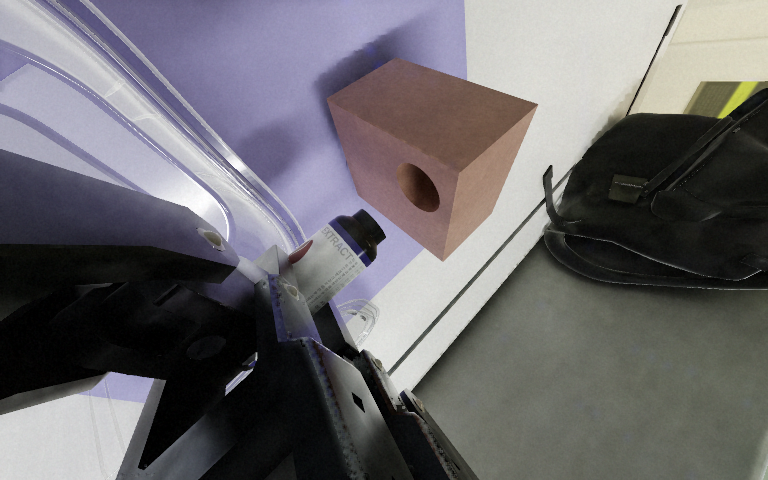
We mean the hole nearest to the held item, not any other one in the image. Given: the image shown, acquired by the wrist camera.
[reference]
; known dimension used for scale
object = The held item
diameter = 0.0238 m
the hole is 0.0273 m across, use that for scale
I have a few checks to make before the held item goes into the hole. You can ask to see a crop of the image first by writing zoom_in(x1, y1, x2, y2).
zoom_in(240, 100, 490, 350)
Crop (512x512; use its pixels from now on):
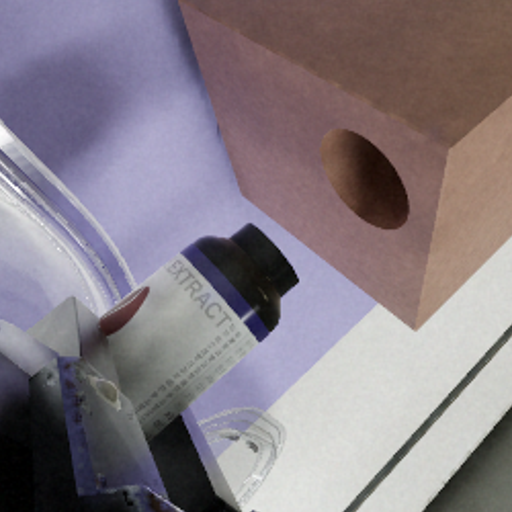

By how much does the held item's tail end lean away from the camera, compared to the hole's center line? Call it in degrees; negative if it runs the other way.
6

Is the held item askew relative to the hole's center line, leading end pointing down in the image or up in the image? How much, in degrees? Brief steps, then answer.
Leading end at [272, 253]
30 mm back along its center line: [156, 352]
If it were straight, that would be at [154, 351]
The difference has a component of 1.9 px down in the image
At about 5.29 px/mm, that's 1.9 / 5.29 = 0.4 mm
Its tail end leans asin(0.4 / 30) = 1° that way, so its leading end points up in the image
Answer: up, 1 degree

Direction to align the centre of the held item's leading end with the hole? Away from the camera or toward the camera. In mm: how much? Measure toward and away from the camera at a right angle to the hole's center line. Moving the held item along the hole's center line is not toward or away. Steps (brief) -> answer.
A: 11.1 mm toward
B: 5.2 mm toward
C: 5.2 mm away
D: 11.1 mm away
Leading end at [272, 253], hole at [362, 182]
Gap along the axis ≈ 29.1 mm
Pushed straight in, it lands at [369, 172]
Its miss has a component of 12.0 px toward the camera
Scale that way ≈ 2.32 px/mm
Offset = 12.0 / 2.32 = 5.2 mm
Answer: C
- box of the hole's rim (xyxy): [320, 128, 408, 230]
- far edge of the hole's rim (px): [341, 199]
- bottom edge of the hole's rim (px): [399, 228]
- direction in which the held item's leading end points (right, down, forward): [0.74, -0.65, 0.17]
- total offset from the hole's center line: 5.2 mm
